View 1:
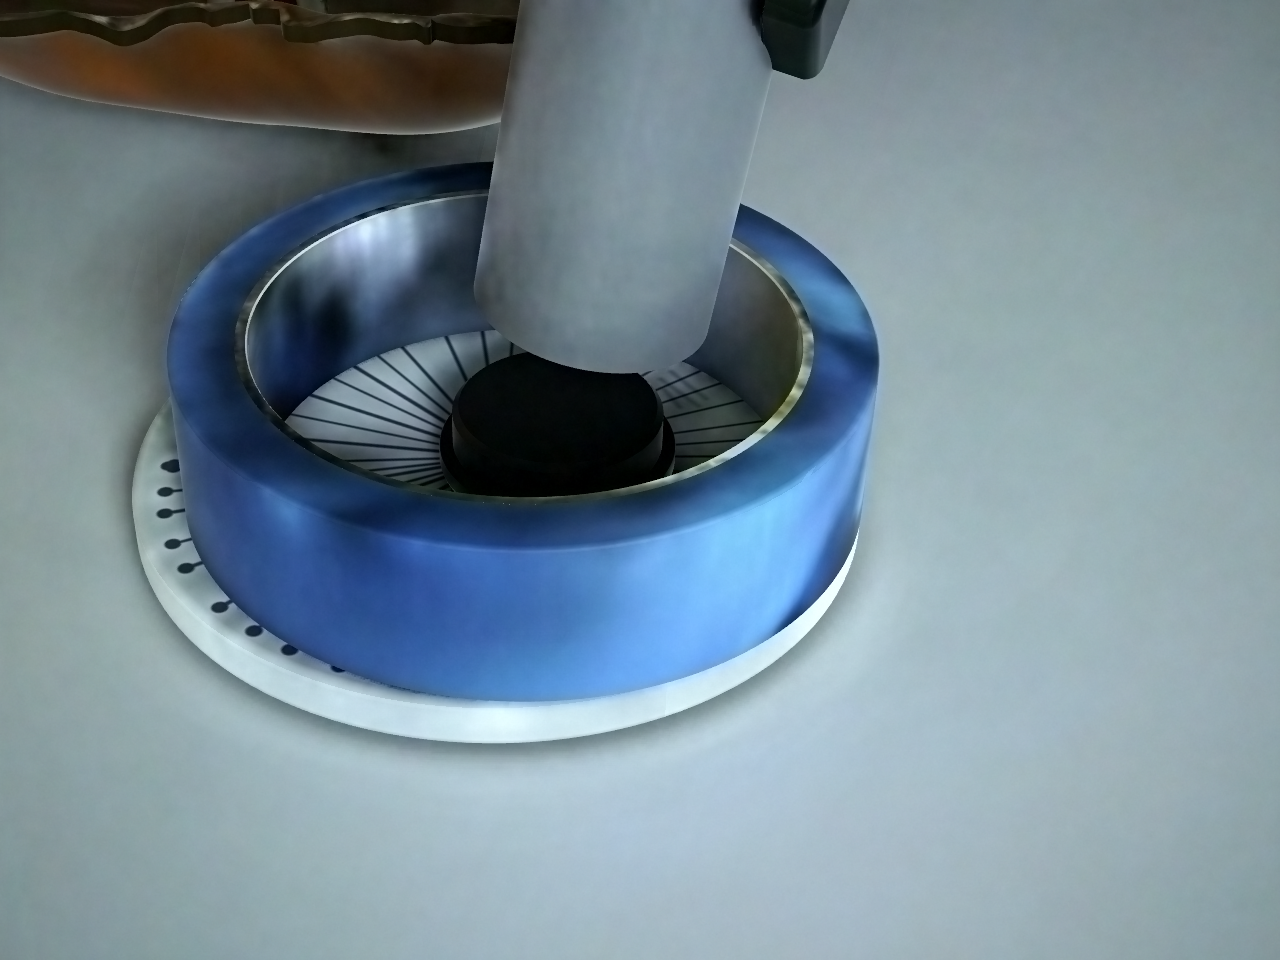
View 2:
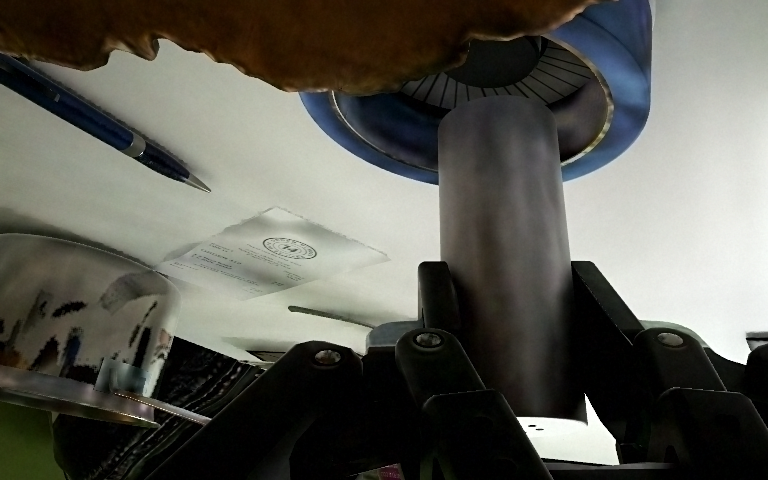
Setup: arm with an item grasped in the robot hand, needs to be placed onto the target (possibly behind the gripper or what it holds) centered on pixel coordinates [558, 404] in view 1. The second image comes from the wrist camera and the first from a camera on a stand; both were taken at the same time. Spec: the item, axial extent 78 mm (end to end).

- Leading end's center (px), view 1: x=592, y=303
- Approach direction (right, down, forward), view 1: [-0.03, 0.80, 0.60]
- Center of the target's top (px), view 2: x=484, y=58
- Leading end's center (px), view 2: x=496, y=130
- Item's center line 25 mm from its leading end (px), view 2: x=501, y=213
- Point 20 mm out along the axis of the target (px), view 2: x=476, y=119
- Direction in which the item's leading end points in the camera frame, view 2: [0.01, -0.91, 0.41]
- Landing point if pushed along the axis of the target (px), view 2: x=503, y=69
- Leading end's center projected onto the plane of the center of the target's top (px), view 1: x=589, y=426
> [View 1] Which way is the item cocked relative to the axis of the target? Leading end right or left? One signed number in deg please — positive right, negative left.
-8.8
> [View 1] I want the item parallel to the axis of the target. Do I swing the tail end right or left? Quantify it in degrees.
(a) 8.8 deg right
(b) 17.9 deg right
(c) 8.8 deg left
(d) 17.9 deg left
c
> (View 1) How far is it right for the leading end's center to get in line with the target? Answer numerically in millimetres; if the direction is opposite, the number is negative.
-4.4
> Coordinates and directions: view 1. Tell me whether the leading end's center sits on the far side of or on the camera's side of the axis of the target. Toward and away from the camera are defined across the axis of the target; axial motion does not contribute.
Camera's side
